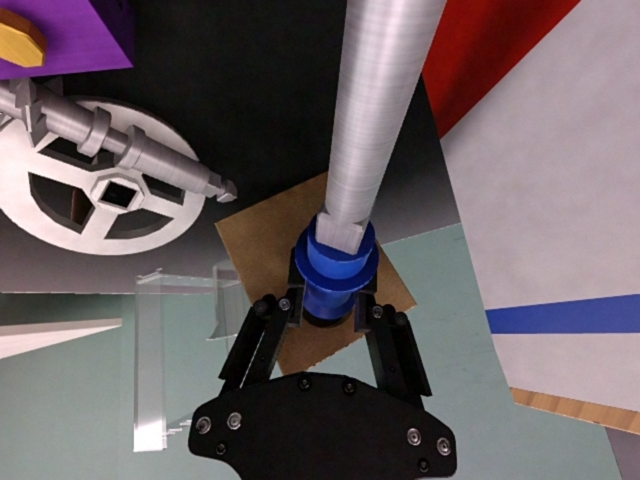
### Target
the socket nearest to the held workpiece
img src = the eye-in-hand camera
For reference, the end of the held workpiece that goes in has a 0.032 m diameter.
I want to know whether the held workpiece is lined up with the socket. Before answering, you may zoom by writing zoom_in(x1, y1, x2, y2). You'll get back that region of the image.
zoom_in(190, 100, 500, 410)
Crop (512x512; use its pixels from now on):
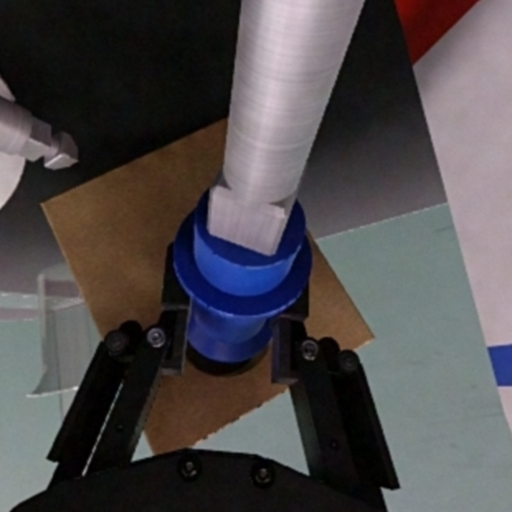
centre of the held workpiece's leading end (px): (228, 314)
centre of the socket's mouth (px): (223, 324)
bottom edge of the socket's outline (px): (224, 377)
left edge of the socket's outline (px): (173, 323)
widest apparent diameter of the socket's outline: 103 px
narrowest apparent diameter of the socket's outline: 100 px
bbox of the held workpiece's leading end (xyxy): [180, 271, 275, 362]
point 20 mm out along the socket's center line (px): (226, 318)
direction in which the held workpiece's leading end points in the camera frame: [-0.05, 0.51, 0.86]
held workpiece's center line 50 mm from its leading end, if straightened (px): (240, 289)
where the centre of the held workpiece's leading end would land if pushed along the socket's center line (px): (227, 316)
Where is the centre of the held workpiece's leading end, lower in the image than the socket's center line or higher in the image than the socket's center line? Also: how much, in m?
higher, 0.0026 m
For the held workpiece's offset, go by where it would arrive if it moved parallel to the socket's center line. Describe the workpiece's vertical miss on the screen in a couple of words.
Too far up
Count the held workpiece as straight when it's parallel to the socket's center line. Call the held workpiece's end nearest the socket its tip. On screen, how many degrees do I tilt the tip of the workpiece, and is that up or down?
14°, up
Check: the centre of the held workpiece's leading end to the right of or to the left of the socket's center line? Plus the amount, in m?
right, 0.0011 m
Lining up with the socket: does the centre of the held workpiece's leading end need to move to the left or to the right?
left
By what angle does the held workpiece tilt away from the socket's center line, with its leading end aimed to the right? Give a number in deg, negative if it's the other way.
-2
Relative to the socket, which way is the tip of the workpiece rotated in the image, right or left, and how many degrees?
Left, 2 degrees
